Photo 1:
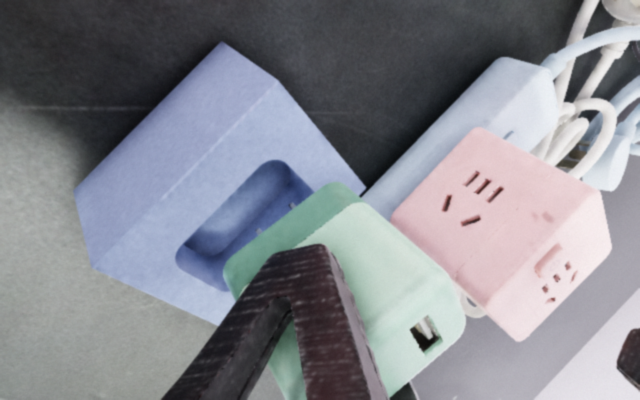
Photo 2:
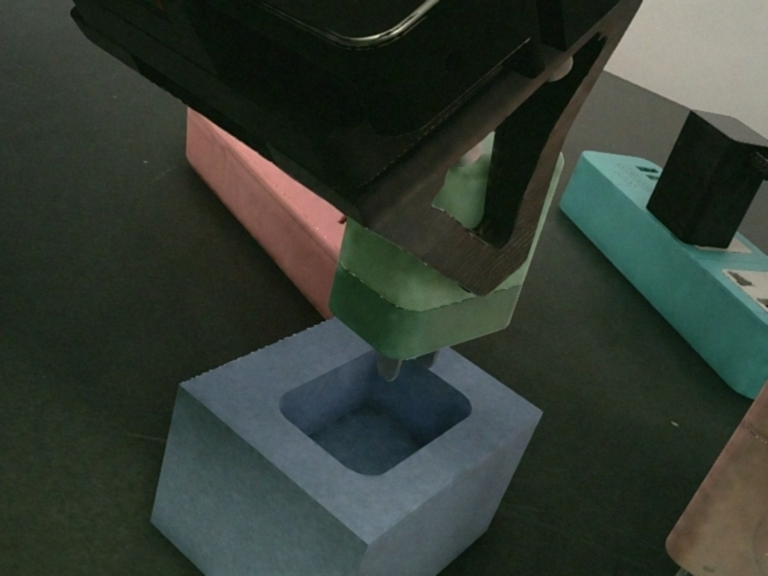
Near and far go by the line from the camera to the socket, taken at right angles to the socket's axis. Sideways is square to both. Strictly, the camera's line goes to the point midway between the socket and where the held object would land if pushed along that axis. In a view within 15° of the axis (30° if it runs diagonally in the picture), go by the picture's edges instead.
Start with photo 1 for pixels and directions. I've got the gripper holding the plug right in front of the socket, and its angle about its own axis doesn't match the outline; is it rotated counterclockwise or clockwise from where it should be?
It's rotated 10° clockwise from where it should be.
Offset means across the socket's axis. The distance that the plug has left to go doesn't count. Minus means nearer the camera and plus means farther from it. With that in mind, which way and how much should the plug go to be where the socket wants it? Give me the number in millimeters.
+2.5 mm
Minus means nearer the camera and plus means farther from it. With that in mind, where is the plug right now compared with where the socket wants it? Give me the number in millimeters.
-2.5 mm
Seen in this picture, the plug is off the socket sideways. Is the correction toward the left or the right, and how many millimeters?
Toward the left, 8.0 mm
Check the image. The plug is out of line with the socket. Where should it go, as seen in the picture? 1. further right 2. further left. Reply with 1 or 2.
2
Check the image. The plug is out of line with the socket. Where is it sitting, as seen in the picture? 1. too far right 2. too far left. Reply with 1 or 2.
1
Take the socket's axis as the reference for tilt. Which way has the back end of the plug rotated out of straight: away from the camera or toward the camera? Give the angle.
Toward the camera, 4°
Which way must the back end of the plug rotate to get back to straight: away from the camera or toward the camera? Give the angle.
Away from the camera, 4°
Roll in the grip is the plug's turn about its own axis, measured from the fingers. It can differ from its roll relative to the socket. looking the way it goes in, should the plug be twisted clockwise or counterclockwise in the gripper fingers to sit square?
counterclockwise
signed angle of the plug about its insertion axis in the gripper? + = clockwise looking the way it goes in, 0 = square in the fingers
+2°
